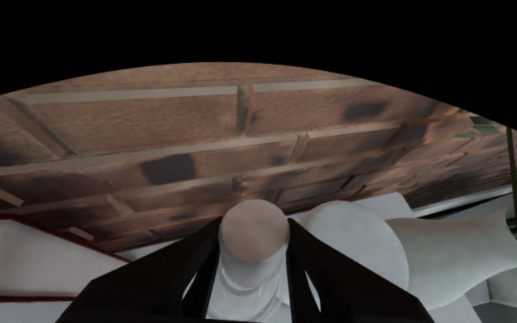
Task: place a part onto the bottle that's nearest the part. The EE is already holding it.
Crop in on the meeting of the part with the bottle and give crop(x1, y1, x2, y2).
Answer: crop(190, 190, 320, 320)
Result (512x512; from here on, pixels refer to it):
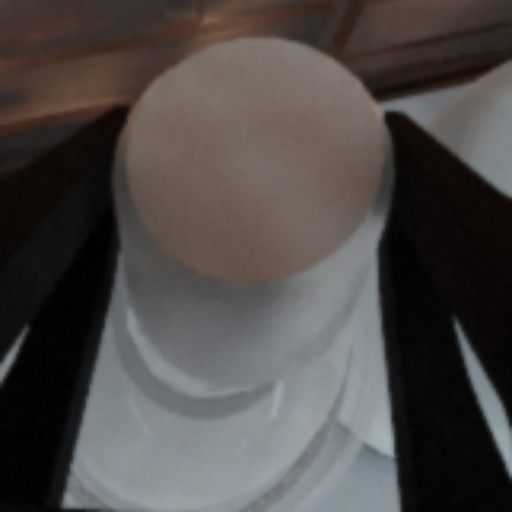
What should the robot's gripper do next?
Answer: Swing the part's rear end 4° right and 14° down in the image, pivoting on its leading end. Move the part 2 mm left and 2 mm down in the image. Then push it straight on.
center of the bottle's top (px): (227,271)
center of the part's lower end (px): (247,247)
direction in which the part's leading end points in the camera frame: [-0.06, 0.72, 0.69]
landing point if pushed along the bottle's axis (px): (241,256)
